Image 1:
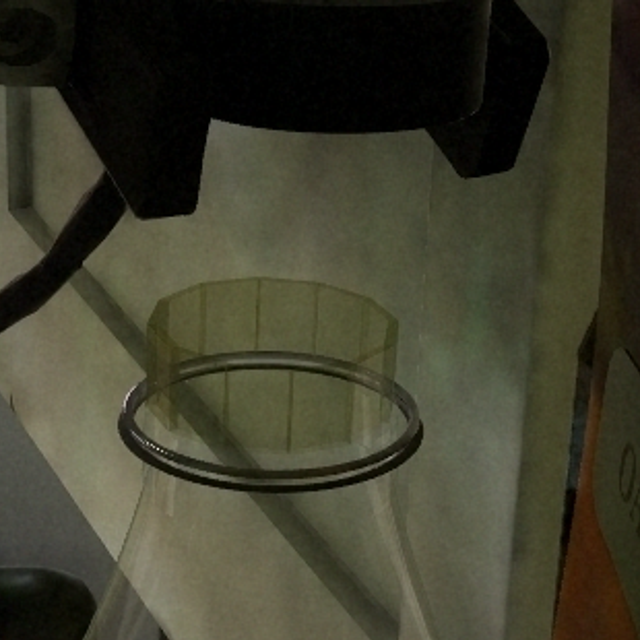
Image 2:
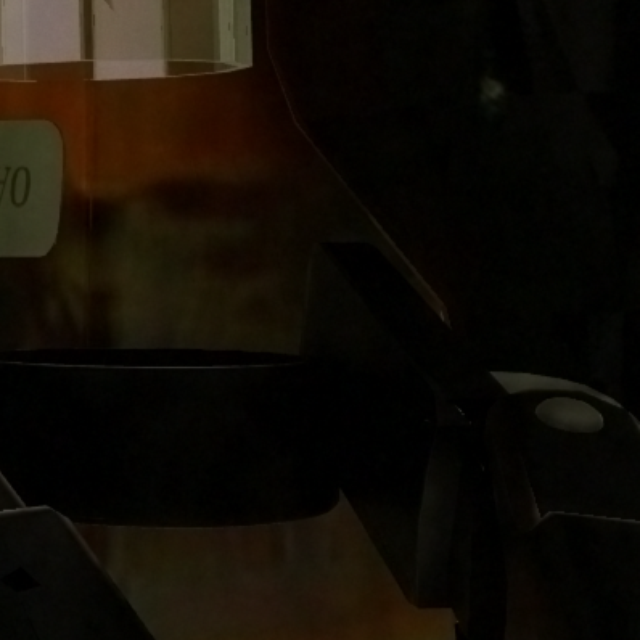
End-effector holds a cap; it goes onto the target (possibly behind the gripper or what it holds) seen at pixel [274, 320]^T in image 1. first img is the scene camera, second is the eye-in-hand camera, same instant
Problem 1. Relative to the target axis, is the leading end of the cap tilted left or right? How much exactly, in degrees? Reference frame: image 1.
1° right
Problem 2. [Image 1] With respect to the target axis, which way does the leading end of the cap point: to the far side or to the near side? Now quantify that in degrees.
3° to the near side
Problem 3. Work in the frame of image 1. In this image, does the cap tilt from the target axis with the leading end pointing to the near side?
yes
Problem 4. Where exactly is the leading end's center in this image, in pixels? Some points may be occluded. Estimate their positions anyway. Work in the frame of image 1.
(330, 101)
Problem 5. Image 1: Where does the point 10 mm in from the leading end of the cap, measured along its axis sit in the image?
(332, 21)
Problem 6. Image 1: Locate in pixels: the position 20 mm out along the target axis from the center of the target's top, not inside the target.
(278, 176)
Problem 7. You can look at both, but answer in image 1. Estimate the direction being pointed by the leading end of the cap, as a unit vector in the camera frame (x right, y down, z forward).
[-0.05, 0.93, 0.36]
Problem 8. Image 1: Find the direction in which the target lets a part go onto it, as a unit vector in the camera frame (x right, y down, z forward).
[-0.07, 0.91, 0.42]
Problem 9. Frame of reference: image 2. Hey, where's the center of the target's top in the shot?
(89, 73)
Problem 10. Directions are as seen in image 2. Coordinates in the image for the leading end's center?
(139, 353)
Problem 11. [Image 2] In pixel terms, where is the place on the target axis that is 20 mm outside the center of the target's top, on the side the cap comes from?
(90, 260)
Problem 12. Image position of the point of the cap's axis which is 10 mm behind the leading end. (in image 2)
(142, 448)
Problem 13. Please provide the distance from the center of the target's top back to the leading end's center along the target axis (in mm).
30
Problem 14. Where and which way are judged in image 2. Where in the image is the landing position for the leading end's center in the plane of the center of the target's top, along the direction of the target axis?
(135, 74)
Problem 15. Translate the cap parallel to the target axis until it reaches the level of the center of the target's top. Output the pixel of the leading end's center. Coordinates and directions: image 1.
(321, 322)
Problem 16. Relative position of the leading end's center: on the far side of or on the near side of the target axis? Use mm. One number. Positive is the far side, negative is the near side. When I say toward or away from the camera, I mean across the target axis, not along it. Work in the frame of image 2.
4
